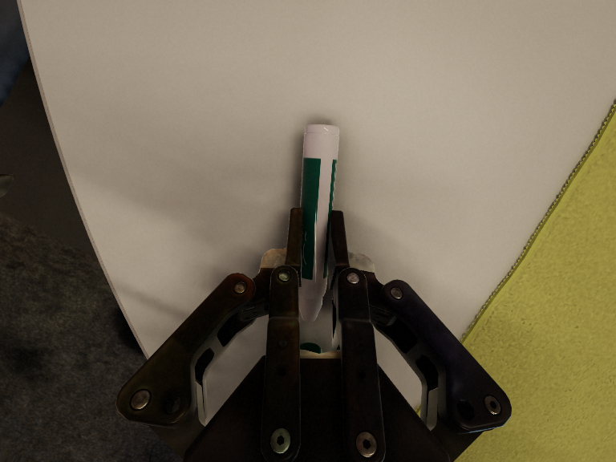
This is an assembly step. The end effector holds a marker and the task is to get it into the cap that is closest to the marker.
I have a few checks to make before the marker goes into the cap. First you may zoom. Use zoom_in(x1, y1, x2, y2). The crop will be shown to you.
zoom_in(210, 240, 370, 400)
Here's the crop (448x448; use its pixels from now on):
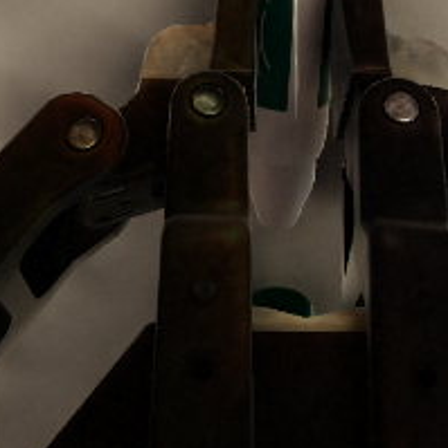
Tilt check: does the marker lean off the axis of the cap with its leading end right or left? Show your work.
Leading end at (277, 219)
30 mm back along its center line: (286, 87)
If it were straight, that would be at (277, 86)
The difference has a component of 8.6 px right
At about 4.91 px/mm, that's 8.6 / 4.91 = 1.8 mm
Its back end leans asin(1.8 / 30) = 3° that way, so its leading end points left
=> Left
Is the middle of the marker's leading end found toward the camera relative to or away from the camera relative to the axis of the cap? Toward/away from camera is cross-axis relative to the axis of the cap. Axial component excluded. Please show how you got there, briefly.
Leading end at (277, 219), cap at (276, 308)
Gap along the axis ≈ 22.5 mm
Pushed straight in, it lands at (276, 312)
Its miss has a component of 4.5 px toward the camera
Scale that way ≈ 2.86 px/mm
Offset = 4.5 / 2.86 = 1.6 mm
=> Toward
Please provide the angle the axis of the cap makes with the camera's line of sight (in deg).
55°
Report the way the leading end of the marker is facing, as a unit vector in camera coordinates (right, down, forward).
[-0.06, 0.97, 0.24]
